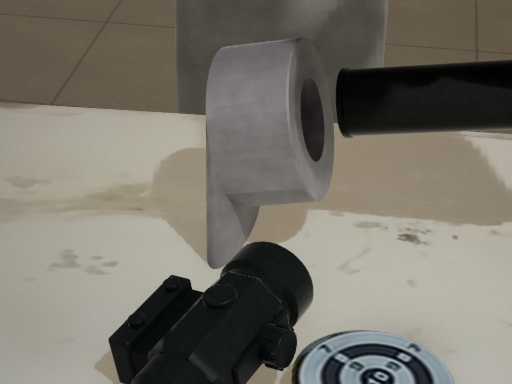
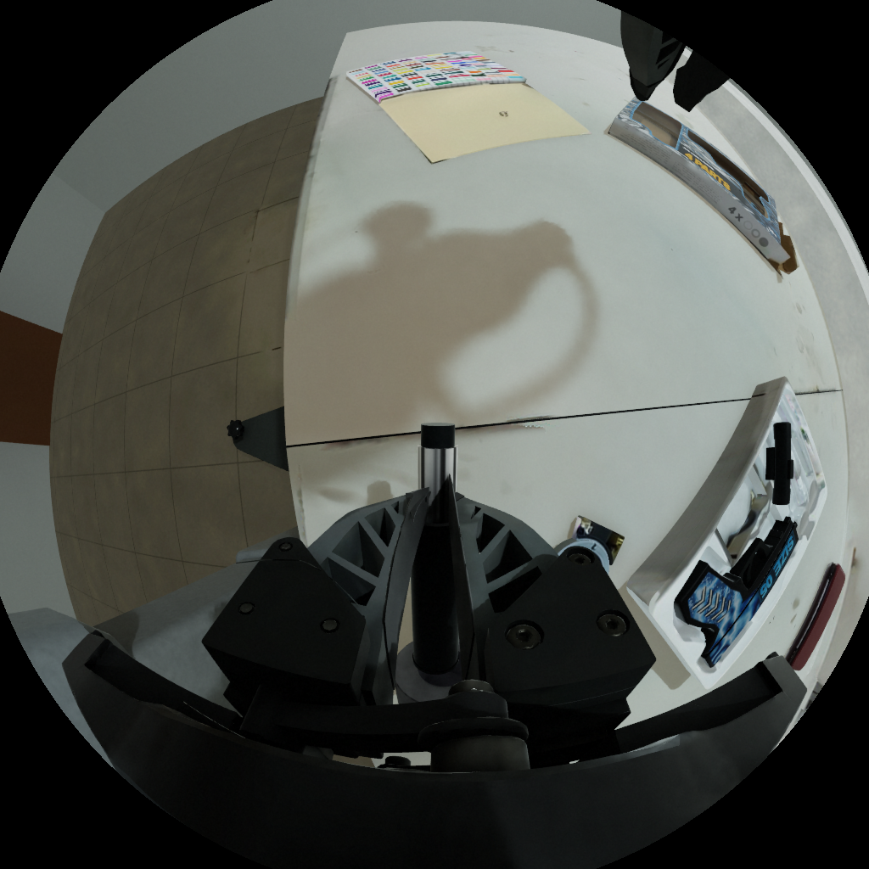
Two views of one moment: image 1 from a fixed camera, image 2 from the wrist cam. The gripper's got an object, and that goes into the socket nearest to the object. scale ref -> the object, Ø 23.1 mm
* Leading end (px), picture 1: (343, 103)
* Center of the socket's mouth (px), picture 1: (312, 119)
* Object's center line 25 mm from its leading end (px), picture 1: (418, 99)
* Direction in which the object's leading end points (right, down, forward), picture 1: [-0.95, 0.03, 0.32]
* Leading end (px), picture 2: (435, 658)
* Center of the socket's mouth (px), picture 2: (444, 666)
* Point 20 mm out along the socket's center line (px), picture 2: (444, 642)
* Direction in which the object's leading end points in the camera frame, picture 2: [-0.01, 0.99, 0.13]
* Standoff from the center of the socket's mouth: 10 mm
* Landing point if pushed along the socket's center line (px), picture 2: (436, 670)
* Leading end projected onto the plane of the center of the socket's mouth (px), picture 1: (313, 106)
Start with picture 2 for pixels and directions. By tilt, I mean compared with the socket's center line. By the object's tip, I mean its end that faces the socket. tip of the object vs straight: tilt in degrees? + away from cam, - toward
-2°
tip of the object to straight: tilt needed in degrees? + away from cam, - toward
+2°
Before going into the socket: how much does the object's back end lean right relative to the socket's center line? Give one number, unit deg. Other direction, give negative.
1
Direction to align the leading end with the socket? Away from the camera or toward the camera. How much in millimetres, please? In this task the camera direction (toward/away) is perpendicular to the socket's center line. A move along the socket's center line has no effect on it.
3 mm away
